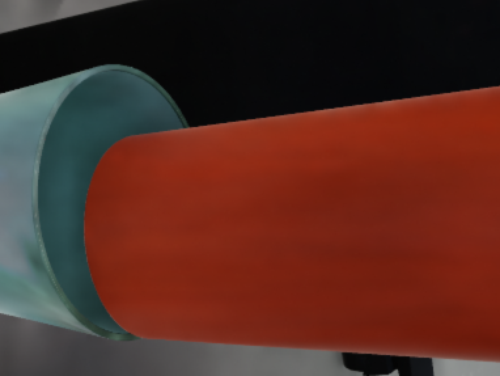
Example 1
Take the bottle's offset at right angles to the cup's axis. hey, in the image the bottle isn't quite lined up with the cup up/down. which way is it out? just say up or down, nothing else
down
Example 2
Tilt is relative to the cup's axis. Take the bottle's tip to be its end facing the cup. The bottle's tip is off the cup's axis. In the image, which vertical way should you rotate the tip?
Up
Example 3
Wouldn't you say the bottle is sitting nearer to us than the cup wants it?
No
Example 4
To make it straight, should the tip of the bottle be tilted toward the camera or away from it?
The tip should be tilted 4° away from the camera.
